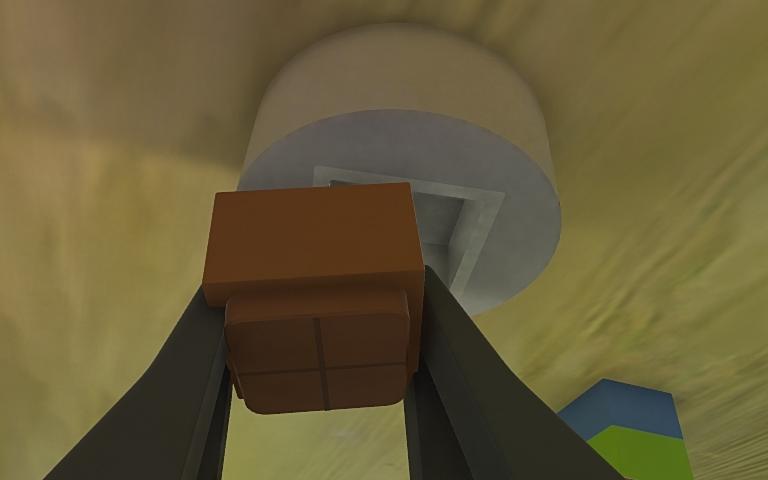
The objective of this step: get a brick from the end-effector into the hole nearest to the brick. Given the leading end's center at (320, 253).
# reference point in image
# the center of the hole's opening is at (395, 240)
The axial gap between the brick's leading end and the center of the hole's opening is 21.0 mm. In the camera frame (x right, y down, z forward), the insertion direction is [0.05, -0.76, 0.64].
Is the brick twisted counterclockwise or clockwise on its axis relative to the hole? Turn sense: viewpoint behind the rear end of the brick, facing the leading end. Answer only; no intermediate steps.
Counterclockwise
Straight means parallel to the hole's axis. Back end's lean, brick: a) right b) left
a
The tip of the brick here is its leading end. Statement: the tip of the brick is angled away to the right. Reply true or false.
false
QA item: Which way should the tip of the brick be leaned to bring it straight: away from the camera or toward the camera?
The tip should be leaned 5° toward the camera.
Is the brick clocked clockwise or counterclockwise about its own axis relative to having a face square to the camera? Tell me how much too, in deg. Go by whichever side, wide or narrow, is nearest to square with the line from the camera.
Counterclockwise, 3°
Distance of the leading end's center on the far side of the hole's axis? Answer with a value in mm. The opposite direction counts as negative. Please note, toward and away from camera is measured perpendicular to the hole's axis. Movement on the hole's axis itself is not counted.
-19.4
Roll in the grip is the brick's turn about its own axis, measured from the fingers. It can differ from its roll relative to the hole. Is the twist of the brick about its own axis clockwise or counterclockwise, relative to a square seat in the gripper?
Counterclockwise
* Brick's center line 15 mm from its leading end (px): (321, 320)
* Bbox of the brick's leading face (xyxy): [214, 181, 410, 313]
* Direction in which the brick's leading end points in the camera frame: [-0.08, -0.72, 0.69]
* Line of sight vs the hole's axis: 50°
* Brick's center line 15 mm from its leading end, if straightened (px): (310, 324)
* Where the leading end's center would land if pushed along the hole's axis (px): (331, 172)
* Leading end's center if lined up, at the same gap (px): (391, 318)
